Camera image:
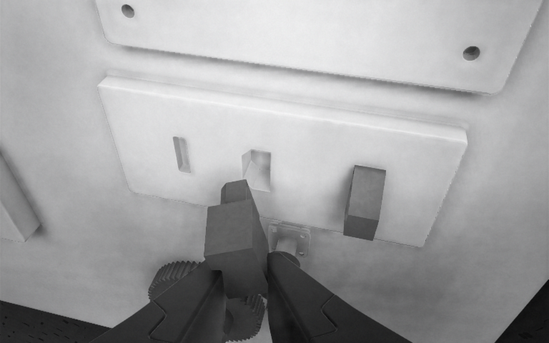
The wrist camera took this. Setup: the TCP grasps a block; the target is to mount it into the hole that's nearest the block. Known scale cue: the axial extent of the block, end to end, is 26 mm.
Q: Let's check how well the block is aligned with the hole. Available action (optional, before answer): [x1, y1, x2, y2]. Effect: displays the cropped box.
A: [130, 40, 380, 290]
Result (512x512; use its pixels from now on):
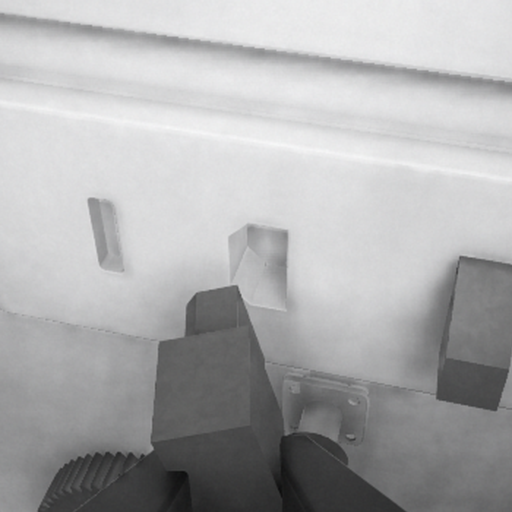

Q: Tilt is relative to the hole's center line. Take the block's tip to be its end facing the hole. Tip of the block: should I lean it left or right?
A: Right.

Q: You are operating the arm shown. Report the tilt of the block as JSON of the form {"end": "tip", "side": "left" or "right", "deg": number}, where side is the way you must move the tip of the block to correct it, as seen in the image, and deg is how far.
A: {"end": "tip", "side": "right", "deg": 16}

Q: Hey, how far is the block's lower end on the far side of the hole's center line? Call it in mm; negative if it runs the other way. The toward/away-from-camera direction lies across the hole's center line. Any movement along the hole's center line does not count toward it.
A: -6.0

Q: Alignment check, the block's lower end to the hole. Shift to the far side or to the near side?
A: far side
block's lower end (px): (225, 328)
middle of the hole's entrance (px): (259, 268)
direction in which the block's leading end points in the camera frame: [-0.06, -0.69, 0.72]
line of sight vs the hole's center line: 45°
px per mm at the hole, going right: 5.9
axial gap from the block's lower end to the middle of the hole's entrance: 20.1 mm
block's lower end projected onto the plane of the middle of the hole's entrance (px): (260, 241)
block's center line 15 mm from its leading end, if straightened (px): (193, 407)
